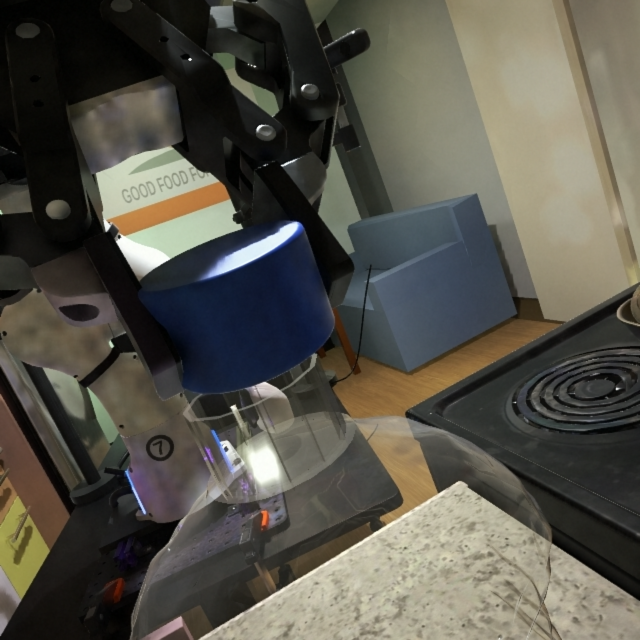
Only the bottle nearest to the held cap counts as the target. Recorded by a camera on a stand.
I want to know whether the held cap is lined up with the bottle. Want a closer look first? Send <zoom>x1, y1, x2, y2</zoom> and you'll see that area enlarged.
<zoom>100, 210, 420, 530</zoom>
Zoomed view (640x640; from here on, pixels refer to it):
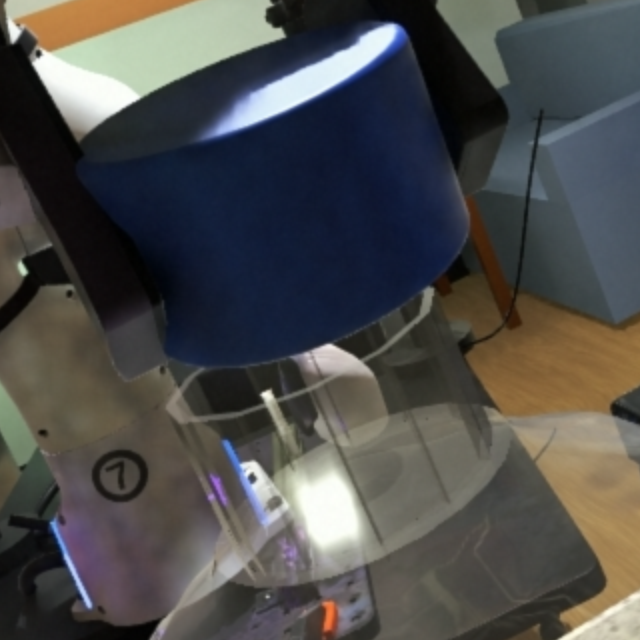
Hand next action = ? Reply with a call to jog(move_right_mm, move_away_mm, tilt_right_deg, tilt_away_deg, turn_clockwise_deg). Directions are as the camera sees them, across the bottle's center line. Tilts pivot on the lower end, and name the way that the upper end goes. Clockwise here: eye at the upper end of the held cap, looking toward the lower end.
jog(-5.1, -1.9, 0, 10, 0)
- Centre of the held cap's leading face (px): (315, 275)
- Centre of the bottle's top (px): (301, 346)
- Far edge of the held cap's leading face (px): (290, 226)
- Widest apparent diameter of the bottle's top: 292 px
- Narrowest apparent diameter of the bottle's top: 76 px
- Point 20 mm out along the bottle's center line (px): (237, 202)
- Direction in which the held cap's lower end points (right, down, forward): [0.32, 0.87, 0.37]
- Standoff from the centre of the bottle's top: 7.2 mm
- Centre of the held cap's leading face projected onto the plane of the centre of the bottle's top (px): (337, 326)
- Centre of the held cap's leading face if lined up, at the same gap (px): (278, 295)
